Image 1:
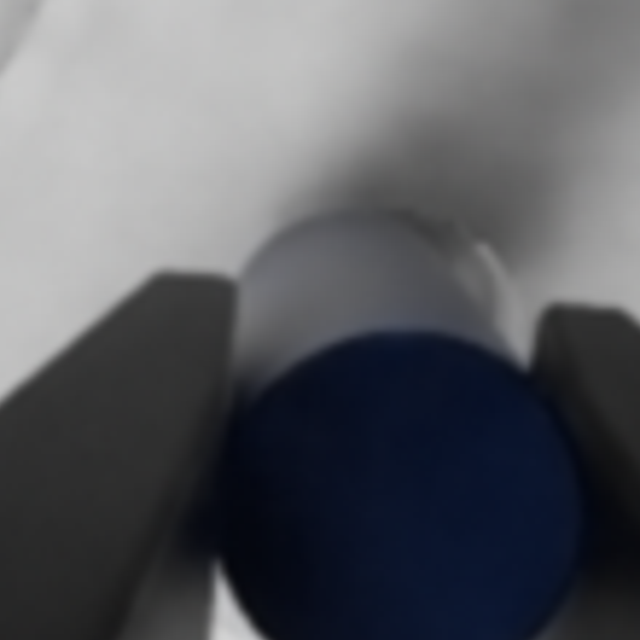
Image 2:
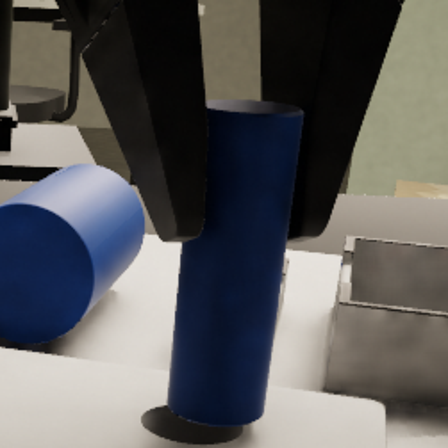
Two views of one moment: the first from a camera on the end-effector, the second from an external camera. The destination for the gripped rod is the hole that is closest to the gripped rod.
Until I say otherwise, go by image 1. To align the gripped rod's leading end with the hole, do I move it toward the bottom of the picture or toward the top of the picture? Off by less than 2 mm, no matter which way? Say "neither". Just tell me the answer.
neither
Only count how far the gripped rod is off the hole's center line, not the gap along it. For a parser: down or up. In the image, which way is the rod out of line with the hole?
up
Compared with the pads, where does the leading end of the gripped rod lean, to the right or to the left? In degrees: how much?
0°
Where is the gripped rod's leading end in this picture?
(345, 331)
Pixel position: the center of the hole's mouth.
(396, 337)
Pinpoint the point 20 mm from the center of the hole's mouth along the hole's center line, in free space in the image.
(416, 394)
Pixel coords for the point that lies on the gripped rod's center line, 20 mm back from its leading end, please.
(363, 388)
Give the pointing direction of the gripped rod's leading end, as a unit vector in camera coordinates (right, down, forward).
[-0.06, -0.22, 0.97]
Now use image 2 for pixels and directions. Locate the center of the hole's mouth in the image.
(191, 423)
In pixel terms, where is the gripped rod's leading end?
(214, 409)
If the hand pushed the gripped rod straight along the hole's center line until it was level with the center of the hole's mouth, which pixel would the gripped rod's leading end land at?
(212, 424)
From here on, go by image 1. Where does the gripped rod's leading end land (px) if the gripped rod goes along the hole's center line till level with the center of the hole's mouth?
(344, 325)
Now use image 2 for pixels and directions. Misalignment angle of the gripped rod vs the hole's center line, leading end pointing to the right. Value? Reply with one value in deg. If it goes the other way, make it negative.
1
